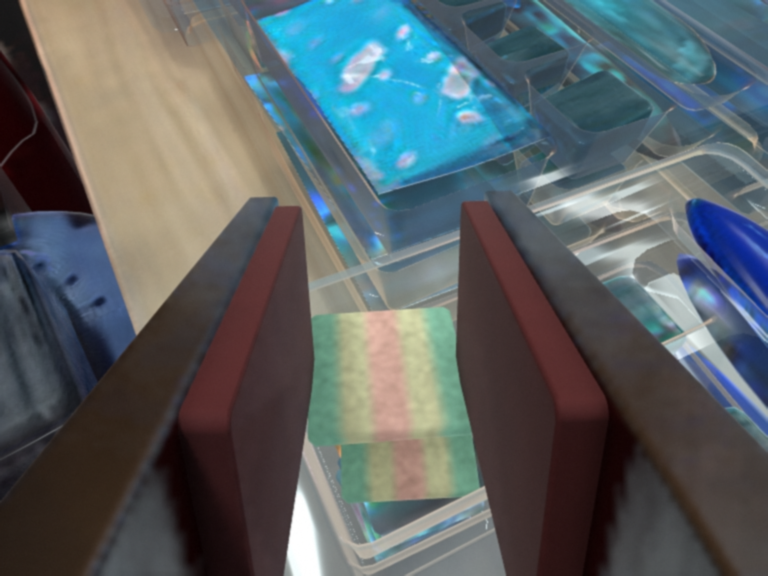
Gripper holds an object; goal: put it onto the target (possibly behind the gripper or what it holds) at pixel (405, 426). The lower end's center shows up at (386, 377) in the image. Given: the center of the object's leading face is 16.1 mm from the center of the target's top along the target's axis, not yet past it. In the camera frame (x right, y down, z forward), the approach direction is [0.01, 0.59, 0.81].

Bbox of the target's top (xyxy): [339, 362, 482, 500]
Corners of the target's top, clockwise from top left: (339, 369), (462, 362), (482, 491), (340, 500)
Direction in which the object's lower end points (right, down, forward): [0.01, 0.76, 0.65]
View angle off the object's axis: 41°
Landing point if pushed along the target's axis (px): (386, 425)

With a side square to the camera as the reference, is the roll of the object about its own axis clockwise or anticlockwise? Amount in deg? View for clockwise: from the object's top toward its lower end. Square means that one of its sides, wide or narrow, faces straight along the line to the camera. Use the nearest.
Anticlockwise, 4°

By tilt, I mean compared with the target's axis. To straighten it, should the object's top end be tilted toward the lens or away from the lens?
Toward the lens, 13 degrees.

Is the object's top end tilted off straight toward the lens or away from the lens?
Away from the lens, 13 degrees.

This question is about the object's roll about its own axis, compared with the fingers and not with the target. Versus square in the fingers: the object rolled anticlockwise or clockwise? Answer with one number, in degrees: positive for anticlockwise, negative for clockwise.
3

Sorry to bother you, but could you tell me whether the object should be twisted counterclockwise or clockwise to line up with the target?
Clockwise

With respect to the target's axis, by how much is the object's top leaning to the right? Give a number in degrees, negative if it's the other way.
0
